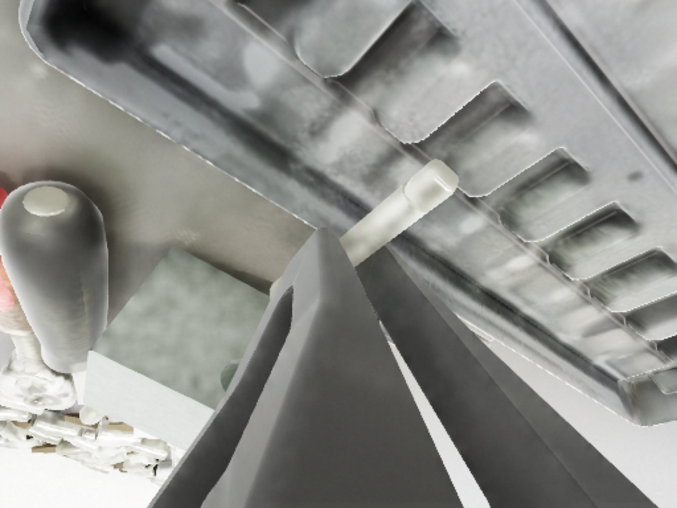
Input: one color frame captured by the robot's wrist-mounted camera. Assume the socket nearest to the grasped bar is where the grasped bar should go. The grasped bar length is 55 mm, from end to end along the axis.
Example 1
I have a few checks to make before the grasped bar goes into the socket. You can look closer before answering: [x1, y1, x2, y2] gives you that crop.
[100, 178, 430, 508]
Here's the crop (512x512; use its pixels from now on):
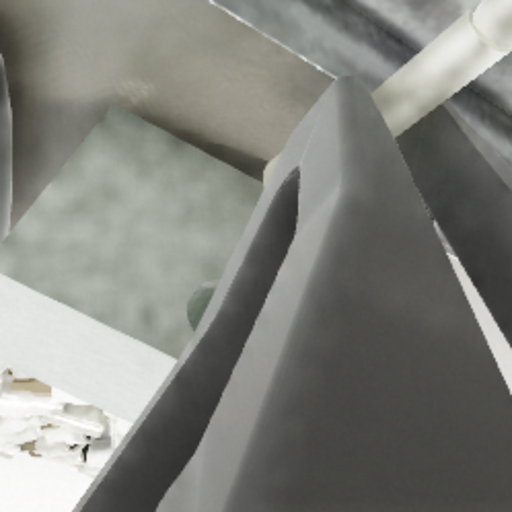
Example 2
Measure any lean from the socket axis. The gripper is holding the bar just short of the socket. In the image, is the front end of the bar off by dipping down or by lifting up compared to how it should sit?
up
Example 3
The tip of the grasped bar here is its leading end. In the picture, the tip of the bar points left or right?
left
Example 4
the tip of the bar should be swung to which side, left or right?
right
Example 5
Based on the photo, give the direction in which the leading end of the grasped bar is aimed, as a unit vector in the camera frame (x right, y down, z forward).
[-0.54, 0.46, 0.70]
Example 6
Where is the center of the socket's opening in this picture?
(228, 314)
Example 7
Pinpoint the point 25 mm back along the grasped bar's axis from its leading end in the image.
(374, 119)
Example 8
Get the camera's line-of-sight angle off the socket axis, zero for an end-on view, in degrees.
27
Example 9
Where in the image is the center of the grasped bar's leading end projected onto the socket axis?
(286, 237)
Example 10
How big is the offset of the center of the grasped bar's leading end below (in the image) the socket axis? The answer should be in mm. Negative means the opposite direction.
-8.8
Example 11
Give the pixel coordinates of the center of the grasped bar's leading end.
(290, 189)
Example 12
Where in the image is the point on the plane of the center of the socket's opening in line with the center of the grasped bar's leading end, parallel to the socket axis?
(234, 271)
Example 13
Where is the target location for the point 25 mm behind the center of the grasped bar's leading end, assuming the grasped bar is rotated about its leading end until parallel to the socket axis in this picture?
(354, 97)
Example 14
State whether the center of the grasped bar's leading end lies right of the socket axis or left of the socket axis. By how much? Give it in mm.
0.0 mm
